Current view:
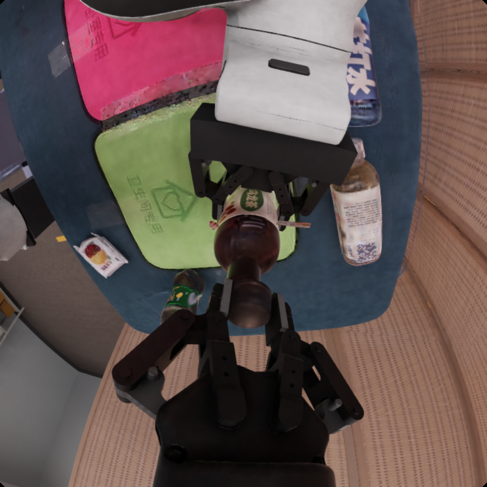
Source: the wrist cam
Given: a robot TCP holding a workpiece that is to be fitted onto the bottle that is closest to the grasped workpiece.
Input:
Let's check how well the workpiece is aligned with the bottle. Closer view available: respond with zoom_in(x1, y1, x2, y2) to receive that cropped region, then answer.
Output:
zoom_in(210, 240, 310, 340)
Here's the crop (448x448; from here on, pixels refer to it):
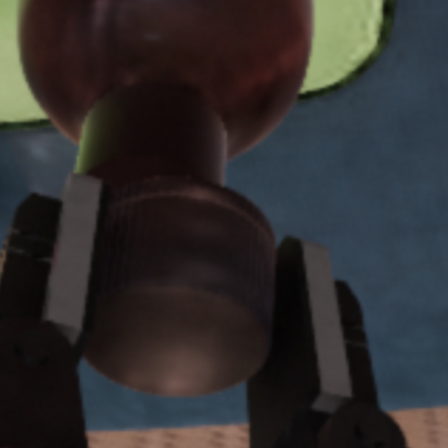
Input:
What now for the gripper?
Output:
Shift the workpiece 7 mm left and 3 mm away from the camera. Then slide it straight on.
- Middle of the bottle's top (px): [146, 212]
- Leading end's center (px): [181, 240]
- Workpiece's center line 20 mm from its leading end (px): [172, 333]
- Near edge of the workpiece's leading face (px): [188, 174]
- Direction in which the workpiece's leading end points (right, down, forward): [0.09, -0.60, 0.80]
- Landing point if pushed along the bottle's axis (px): [183, 206]
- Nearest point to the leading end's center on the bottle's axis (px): [142, 246]
